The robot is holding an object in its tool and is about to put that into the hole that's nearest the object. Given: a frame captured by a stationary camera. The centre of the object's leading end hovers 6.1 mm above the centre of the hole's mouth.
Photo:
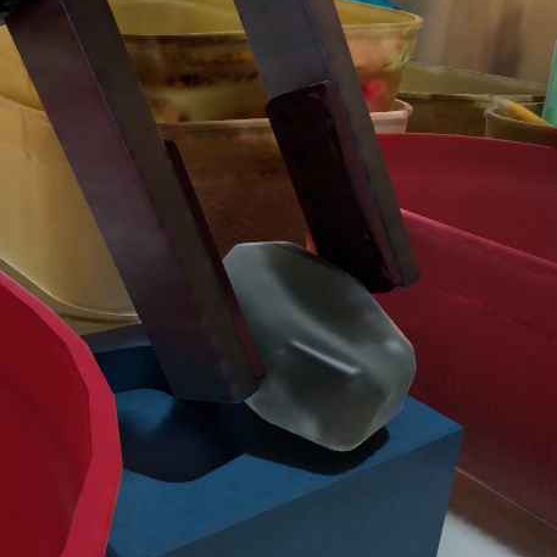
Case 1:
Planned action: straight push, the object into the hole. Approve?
No. Tilt the object's rear end 9 degrees left and 8 degrees farther from the camera, pivoting on its lower end. Shift the object 24.7 mm left and 5.1 mm closer to the camera. Then push it straight in.
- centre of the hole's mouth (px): x=152, y=404
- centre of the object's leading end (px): x=291, y=373
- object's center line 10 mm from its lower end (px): x=306, y=328
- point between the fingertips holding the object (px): x=304, y=330
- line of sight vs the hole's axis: 60 degrees
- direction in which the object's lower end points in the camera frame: [-0.24, 0.85, 0.47]
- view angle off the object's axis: 56 degrees
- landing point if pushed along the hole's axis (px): x=287, y=401
